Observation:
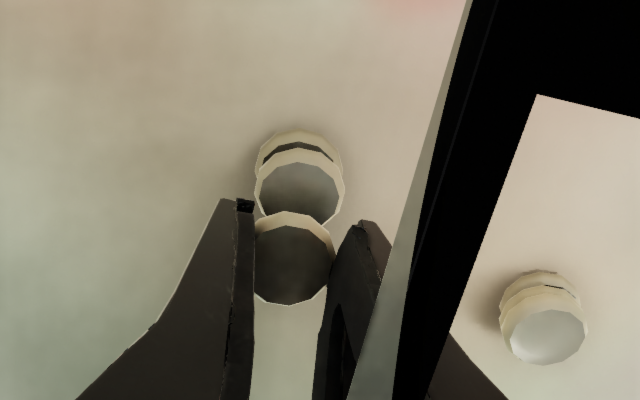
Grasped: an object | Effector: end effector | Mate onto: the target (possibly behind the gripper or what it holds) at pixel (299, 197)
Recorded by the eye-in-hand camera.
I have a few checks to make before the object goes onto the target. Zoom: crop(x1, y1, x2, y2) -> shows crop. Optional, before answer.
crop(200, 110, 430, 340)
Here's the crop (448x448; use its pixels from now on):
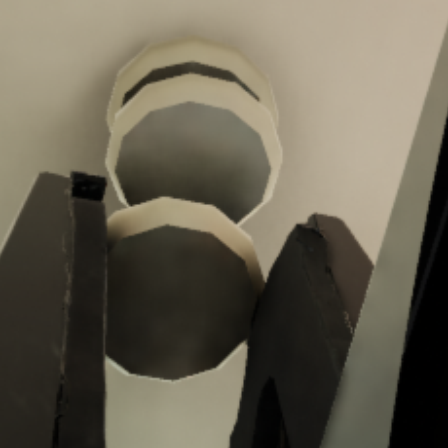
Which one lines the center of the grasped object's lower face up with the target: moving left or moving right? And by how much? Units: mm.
right, 1 mm
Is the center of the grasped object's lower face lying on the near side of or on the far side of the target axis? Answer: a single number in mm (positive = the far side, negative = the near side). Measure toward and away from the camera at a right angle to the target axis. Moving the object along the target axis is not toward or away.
+4
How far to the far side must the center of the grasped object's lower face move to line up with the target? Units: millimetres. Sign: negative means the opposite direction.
-4
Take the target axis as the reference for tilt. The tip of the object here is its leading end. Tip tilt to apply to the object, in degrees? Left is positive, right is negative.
-5°
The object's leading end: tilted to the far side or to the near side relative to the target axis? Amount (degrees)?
far side, 10 degrees
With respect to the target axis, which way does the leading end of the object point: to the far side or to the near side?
far side
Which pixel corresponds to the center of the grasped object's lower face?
[167, 280]
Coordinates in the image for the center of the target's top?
[193, 169]
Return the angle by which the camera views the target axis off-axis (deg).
31 degrees
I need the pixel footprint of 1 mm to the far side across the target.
9.3
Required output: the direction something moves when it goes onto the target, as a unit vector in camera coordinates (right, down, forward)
[0.01, -0.52, 0.85]
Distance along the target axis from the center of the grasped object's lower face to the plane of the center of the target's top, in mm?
13 mm
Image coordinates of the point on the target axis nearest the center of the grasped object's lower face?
[187, 246]
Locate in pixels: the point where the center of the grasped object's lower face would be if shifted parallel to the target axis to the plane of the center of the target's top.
[174, 202]
